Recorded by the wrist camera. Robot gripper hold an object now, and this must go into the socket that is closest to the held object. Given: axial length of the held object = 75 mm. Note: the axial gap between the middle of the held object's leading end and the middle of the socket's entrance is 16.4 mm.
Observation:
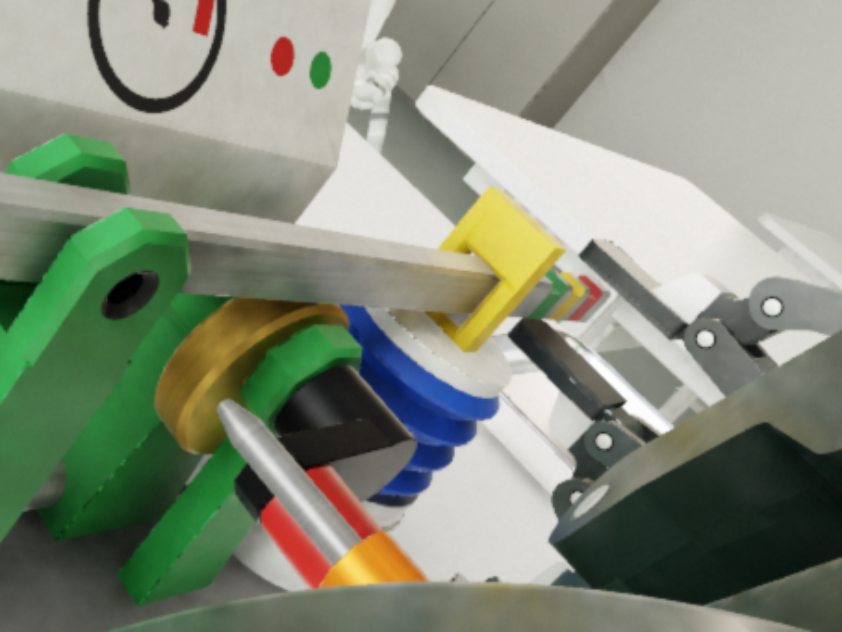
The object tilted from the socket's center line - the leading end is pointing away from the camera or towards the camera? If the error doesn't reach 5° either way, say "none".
none
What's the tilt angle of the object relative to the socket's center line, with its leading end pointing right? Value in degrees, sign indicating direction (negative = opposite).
-2
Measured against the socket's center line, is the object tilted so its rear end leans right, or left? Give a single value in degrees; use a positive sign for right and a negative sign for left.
2
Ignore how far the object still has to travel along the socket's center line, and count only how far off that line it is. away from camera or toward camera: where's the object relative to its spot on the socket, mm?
away from camera, 18 mm
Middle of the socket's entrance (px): (130, 295)
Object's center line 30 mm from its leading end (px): (340, 544)
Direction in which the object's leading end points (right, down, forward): [-0.60, -0.66, 0.45]
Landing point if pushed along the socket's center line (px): (170, 335)
